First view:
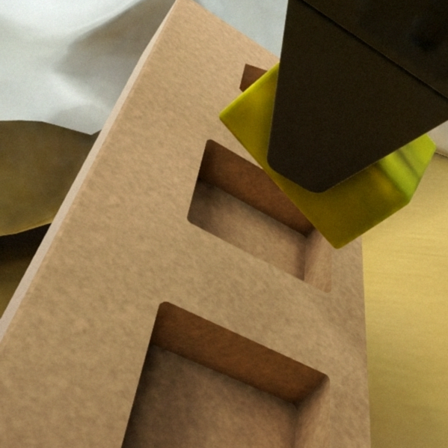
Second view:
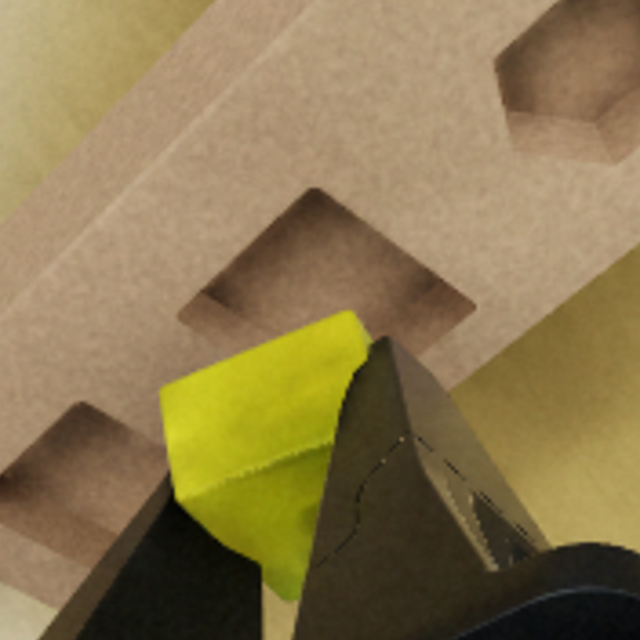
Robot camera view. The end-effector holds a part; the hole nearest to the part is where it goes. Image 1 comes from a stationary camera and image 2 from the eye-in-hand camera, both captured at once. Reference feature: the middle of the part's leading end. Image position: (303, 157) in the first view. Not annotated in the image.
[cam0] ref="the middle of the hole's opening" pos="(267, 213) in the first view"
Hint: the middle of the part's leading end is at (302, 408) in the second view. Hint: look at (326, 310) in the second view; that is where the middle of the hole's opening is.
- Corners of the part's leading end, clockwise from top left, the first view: (212, 116), (274, 74), (375, 190), (335, 253)
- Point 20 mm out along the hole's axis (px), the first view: (322, 150)
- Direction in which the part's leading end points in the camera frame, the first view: [-0.72, 0.51, 0.46]
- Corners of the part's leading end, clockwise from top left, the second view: (152, 383), (350, 303), (440, 432), (261, 499)
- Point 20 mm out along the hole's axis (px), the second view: (347, 408)
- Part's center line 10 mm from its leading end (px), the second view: (314, 471)
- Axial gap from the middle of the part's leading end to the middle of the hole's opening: 18.8 mm
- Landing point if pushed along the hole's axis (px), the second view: (286, 317)
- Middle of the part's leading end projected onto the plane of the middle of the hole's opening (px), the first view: (250, 219)

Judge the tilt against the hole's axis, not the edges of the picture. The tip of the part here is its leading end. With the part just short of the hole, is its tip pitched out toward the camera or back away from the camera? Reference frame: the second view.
Out toward the camera

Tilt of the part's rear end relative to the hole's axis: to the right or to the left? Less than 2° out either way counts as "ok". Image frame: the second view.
ok

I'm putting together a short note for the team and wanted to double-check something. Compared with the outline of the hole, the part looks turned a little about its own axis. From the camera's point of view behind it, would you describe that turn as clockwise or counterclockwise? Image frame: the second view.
Clockwise

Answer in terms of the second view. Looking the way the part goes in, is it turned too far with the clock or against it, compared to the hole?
With it

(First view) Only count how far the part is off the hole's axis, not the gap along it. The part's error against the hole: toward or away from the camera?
Toward
